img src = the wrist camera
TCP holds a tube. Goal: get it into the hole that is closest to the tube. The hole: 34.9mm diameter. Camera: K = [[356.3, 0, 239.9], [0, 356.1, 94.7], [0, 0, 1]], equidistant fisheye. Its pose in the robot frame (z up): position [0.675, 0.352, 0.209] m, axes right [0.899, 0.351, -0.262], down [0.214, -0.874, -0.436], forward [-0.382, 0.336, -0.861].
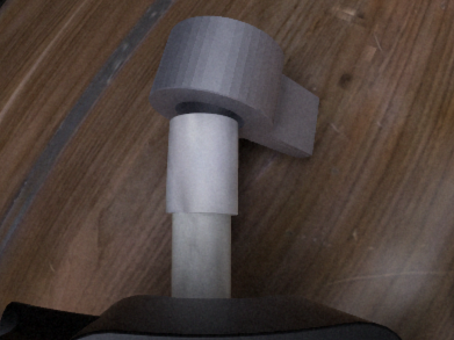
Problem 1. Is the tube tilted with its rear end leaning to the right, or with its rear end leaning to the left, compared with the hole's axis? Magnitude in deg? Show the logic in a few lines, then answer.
Leading end at (203, 123)
50 mm back along its center line: (201, 226)
If it were straight, that would be at (179, 223)
The difference has a component of 22.0 px to the right
At about 2.18 px/mm, that's 22.0 / 2.18 = 10.1 mm
Its rear end leans asin(10.1 / 50) = 12° that way, so its leading end points to the left
Answer: 12 deg right

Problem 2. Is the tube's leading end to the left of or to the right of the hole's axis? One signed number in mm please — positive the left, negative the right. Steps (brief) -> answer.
Leading end at (203, 123), hole at (209, 116)
Gap along the axis ≈ 3.5 mm
Pushed straight in, it lands at (205, 117)
Its miss has a component of 3.8 px to the left
Scale that way ≈ 2.04 px/mm
Offset = 3.8 / 2.04 = 1.9 mm
Answer: 1.9

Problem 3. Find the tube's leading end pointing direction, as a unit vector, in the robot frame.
[-0.34, 0.94, 0.09]

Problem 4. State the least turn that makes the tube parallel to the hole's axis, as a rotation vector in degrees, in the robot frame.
[-5, -1, -10]

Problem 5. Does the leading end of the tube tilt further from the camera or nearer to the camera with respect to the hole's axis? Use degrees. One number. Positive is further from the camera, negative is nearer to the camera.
0

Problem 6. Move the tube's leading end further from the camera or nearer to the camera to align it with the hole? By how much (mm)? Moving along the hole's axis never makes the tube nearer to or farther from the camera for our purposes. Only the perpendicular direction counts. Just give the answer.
2.0 mm nearer
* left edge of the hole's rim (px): (175, 108)
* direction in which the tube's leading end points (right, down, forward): [0.00, -0.93, 0.37]
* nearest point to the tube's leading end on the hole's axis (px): (207, 123)
